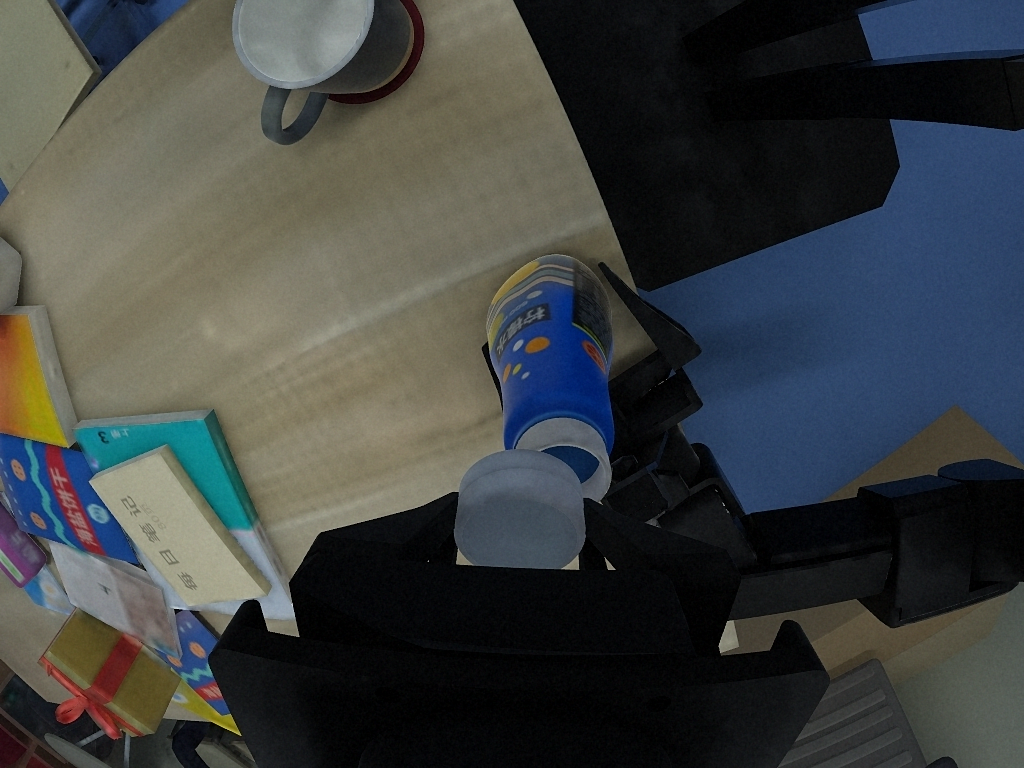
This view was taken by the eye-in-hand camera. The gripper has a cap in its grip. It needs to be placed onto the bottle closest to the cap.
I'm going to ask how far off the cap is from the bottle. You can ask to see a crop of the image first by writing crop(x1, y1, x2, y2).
crop(340, 310, 660, 630)
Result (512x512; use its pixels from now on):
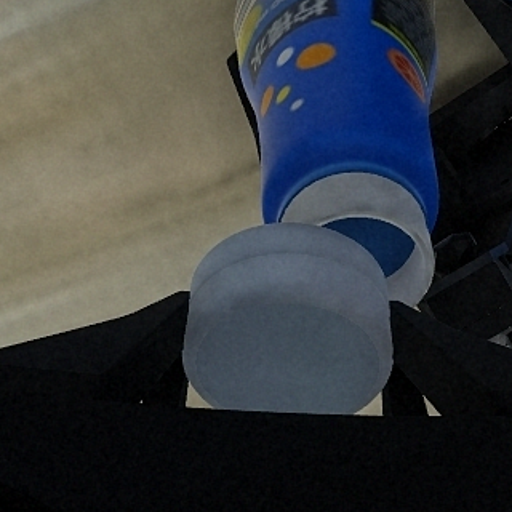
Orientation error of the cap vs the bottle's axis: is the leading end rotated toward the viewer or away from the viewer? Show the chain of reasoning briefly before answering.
If it were straight, the cap would be seen about 39° from end-on
It's seen about 43° from end-on
Its tail end leans 43 - 39 = 4° away from the viewer, so its leading end points toward the viewer
Answer: Toward
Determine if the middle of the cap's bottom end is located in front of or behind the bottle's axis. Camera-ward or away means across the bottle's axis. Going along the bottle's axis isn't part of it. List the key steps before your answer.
Leading end at (288, 297), bottle at (356, 274)
Gap along the axis ≈ 11.3 mm
Pushed straight on, it lands at (289, 265)
Its miss has a component of 10.3 px toward the viewer
Scale that way ≈ 3.63 px/mm
Offset = 10.3 / 3.63 = 2.8 mm
Answer: In front
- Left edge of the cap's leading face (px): (191, 299)
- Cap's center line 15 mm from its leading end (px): (287, 349)
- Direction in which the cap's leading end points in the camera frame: [0.03, -0.51, 0.86]
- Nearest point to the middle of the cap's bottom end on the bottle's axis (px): (358, 306)
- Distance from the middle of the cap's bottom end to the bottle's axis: 14.7 mm
